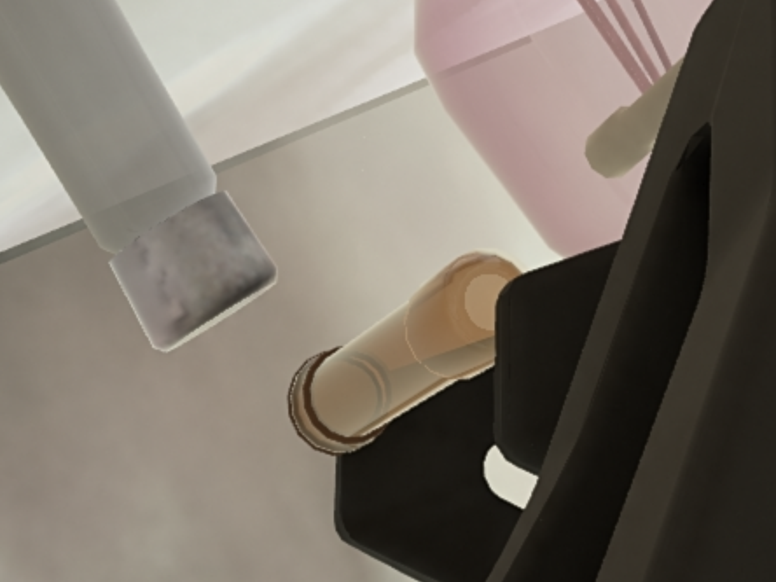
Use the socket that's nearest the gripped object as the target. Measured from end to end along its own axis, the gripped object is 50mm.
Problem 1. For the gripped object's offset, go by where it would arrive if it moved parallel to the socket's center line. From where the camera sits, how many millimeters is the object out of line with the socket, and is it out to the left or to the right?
1.1 mm, to the right
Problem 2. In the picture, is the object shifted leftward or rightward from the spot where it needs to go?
It's shifted rightward.
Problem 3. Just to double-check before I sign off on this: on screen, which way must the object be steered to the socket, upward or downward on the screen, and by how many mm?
Downward, 4.9 mm
